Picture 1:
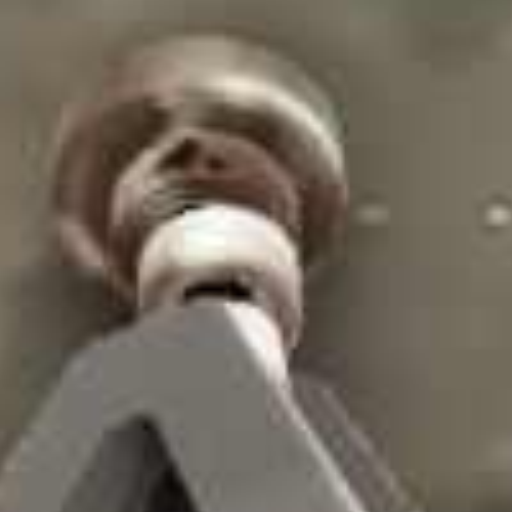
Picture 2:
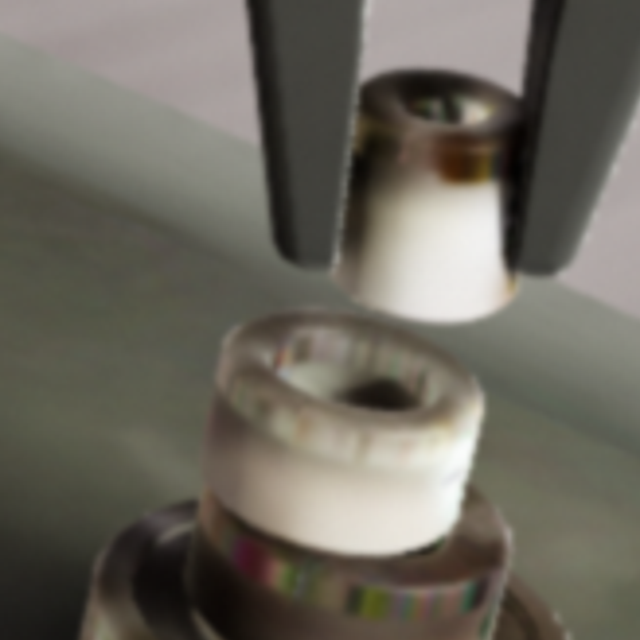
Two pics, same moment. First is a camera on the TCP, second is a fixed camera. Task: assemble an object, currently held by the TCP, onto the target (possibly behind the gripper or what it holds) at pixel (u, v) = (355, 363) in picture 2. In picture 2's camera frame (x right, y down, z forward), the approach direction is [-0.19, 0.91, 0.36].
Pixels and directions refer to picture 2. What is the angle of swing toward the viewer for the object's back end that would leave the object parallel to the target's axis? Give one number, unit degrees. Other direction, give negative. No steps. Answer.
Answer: -1

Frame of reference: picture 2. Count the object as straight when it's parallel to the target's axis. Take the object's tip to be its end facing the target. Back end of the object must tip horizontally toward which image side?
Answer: Right

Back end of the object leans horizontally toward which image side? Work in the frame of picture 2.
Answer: Left

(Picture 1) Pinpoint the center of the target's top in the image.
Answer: (218, 323)

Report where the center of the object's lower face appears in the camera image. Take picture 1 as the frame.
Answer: (218, 341)

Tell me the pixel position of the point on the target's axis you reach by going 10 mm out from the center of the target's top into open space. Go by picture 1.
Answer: (218, 390)

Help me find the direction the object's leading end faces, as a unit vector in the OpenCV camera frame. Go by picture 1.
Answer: [-0.08, -0.64, 0.76]

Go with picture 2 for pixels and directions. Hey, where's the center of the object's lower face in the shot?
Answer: (419, 286)

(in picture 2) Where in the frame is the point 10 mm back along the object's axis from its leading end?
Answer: (441, 131)

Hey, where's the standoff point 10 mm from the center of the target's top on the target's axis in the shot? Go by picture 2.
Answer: (390, 213)

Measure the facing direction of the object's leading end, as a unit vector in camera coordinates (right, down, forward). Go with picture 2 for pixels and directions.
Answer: [-0.10, 0.92, 0.37]

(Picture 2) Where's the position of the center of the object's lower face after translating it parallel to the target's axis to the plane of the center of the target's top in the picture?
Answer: (397, 382)

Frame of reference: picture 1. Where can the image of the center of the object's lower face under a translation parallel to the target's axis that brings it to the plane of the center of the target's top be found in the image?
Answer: (218, 299)
